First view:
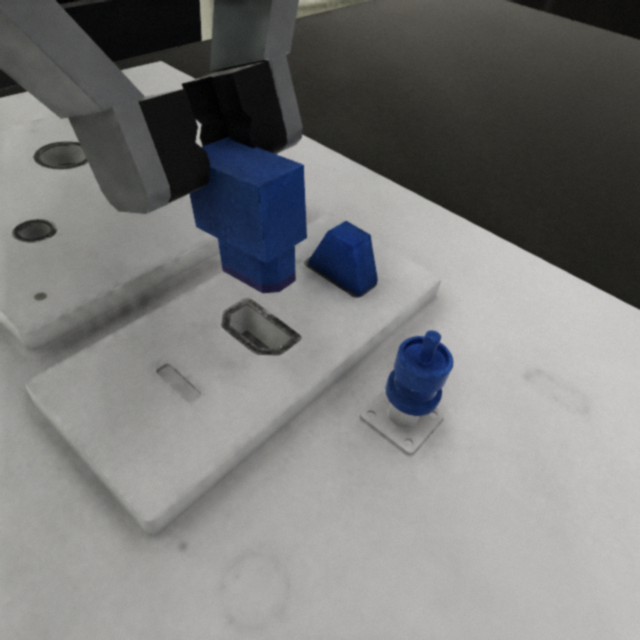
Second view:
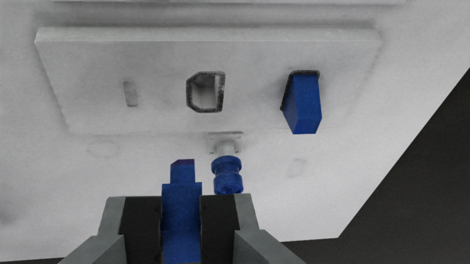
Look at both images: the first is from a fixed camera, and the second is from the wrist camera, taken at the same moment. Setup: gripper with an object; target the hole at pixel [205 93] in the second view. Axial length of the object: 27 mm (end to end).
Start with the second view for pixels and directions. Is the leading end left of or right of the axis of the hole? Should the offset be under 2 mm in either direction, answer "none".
left
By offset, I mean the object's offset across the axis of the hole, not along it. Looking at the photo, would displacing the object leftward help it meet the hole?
No
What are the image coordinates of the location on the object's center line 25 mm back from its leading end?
(184,240)
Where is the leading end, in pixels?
(183,175)
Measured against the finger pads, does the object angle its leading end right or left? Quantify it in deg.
left, 1°
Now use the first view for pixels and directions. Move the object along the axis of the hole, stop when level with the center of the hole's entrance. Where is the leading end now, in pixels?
(252,361)
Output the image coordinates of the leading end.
(254,274)
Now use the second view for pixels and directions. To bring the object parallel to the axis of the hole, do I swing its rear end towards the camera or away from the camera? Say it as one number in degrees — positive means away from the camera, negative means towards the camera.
+7
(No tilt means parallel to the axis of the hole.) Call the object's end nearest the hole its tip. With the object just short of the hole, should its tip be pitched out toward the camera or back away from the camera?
Out toward the camera
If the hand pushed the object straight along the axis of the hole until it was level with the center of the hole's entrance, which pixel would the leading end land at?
(180,107)
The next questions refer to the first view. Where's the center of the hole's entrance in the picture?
(257,328)
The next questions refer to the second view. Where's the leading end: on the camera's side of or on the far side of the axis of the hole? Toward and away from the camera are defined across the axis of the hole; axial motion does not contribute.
far side
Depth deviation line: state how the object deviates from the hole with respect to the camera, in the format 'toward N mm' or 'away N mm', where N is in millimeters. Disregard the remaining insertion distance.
away 7.7 mm
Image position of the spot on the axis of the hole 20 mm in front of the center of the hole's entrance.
(208,135)
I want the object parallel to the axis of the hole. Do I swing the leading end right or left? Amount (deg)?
0°
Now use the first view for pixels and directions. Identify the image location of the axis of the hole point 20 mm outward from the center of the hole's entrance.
(258,274)
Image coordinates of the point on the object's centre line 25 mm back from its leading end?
(244,169)
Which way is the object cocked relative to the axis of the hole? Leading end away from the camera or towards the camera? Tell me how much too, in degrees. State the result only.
towards, 5°
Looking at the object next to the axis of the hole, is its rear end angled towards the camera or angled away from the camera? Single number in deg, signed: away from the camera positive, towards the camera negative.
+5
